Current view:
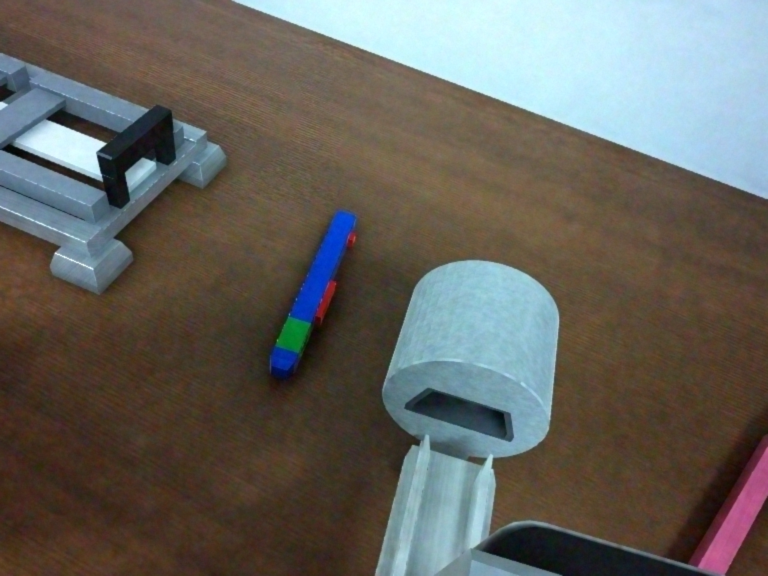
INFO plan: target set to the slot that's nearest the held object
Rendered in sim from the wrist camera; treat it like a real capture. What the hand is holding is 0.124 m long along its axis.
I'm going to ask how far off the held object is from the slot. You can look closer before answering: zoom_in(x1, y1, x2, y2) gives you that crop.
zoom_in(300, 296, 580, 576)
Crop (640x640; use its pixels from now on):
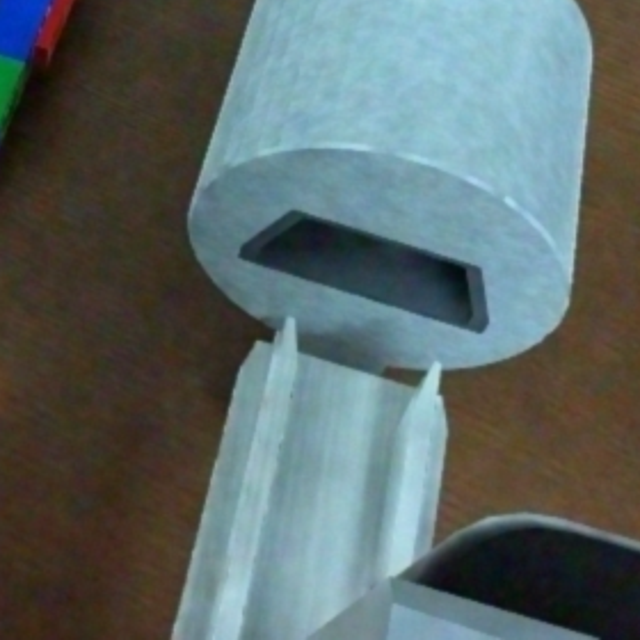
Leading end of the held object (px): [354, 357]
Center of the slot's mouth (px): [372, 267]
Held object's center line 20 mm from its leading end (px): [328, 493]
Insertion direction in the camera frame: [0.26, -0.70, 0.66]
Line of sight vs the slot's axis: 57 degrees
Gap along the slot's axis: 12 mm
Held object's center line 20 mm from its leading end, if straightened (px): [327, 491]
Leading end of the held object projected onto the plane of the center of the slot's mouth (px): [370, 282]
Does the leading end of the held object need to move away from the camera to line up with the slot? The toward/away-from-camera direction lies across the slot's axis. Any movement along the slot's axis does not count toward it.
No
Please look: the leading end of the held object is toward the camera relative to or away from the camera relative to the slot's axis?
Away
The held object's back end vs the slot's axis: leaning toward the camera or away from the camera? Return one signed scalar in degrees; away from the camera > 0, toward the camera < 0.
+1
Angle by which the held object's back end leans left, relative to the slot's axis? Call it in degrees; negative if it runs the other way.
-1
